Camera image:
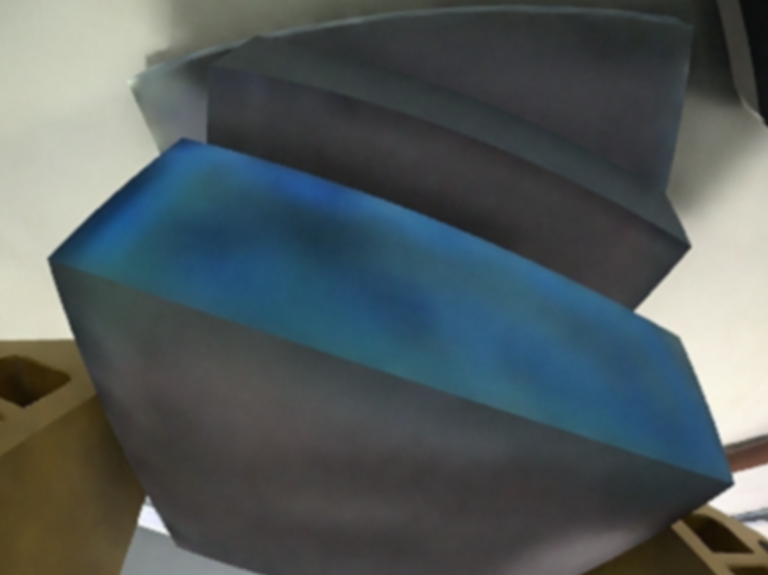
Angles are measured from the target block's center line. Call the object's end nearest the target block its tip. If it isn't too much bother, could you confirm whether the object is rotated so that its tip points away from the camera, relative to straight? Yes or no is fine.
Yes
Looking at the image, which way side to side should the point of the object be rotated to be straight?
Right
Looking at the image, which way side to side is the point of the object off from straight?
Left
